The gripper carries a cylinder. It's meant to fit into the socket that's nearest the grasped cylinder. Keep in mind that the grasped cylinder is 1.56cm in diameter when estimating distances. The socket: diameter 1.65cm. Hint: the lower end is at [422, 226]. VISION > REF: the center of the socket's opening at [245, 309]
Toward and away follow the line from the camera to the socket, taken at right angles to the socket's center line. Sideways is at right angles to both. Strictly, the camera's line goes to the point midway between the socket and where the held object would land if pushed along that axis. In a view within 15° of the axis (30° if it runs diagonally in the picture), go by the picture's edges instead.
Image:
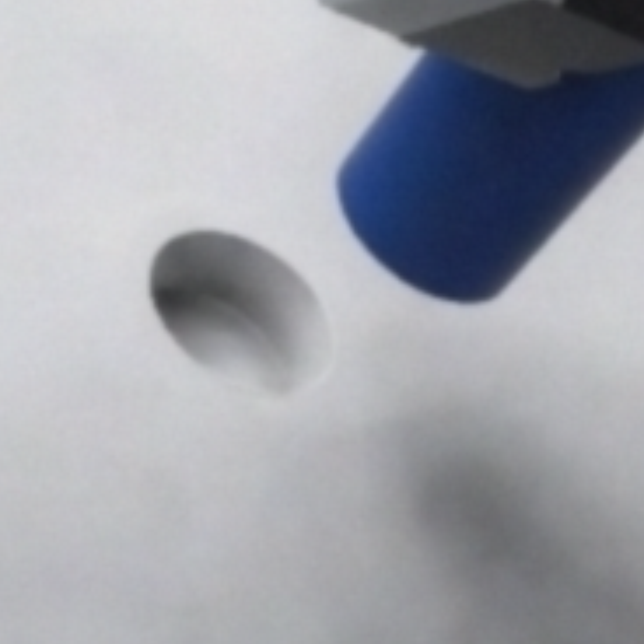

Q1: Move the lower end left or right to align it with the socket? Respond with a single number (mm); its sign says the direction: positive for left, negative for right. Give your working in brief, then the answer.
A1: Lower end at [422, 226], socket at [245, 309]
Gap along the axis ≈ 16.9 mm
Pushed straight in, it lands at [314, 358]
Its miss has a component of 84.0 px right
Scale that way ≈ 12.24 px/mm
Offset = 84.0 / 12.24 = 6.9 mm
Final answer: 6.9
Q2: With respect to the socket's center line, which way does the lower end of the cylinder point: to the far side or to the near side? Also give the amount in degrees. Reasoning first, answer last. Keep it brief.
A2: If it were straight, the cylinder would be seen about 56° from end-on
It's seen about 56° from end-on
Its upper end leans 56 - 56 = 0°
Final answer: 0 degrees
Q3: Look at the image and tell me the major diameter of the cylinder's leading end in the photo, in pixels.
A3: 205 px
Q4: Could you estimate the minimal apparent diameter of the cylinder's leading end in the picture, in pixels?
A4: 115 px
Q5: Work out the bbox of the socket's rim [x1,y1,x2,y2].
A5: [151, 231, 334, 392]
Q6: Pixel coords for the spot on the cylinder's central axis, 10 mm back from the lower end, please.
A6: [495, 137]
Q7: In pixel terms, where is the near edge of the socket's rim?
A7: [201, 362]
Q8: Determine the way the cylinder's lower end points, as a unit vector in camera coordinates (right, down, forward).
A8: [-0.53, 0.59, 0.61]
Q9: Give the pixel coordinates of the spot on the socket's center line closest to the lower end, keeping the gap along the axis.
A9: [349, 172]
